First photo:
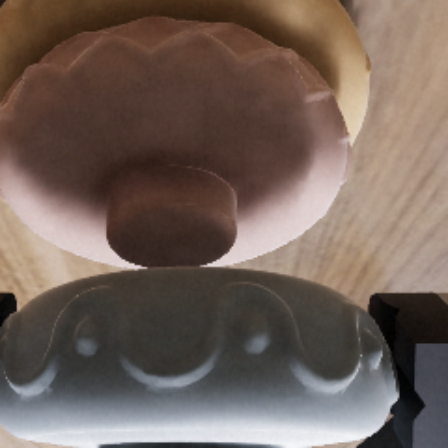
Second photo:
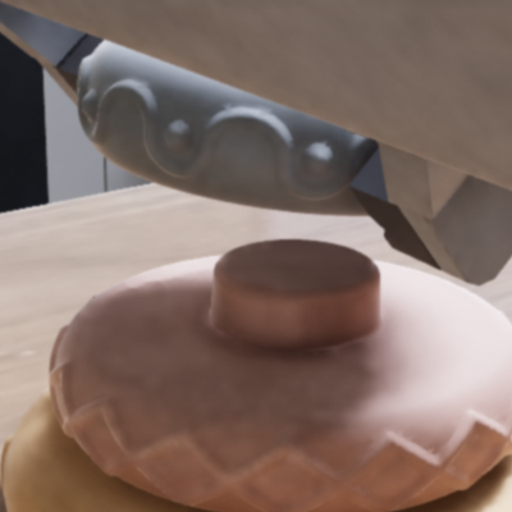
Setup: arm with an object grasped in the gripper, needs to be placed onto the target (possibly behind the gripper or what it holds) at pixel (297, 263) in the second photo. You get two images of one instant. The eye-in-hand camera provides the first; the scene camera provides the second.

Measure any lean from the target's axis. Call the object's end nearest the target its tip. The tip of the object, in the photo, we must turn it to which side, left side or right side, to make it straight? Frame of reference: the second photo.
right

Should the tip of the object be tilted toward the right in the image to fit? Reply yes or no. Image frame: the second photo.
yes
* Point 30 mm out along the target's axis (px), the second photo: [303, 69]

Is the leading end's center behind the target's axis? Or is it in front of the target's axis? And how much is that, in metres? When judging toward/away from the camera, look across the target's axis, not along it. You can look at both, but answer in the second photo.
0.0012 m behind

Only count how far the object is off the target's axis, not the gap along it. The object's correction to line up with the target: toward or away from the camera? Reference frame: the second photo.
Toward
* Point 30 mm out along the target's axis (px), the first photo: [171, 428]

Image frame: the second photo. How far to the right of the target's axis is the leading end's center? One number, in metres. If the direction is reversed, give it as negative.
-0.0035

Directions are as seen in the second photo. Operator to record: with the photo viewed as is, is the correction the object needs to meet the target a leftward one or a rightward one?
Rightward
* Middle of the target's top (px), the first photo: [171, 243]
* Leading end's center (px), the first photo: [189, 315]
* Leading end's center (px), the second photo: [276, 170]
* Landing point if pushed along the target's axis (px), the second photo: [274, 260]
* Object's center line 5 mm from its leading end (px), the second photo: [281, 137]
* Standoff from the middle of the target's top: 0.0144 m
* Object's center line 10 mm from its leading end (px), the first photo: [190, 383]

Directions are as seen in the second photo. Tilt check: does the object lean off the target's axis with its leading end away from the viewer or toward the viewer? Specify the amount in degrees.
4° toward

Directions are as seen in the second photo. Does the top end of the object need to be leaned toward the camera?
Yes
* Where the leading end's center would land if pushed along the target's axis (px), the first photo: [187, 237]

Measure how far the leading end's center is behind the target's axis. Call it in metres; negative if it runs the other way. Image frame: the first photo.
-0.0020
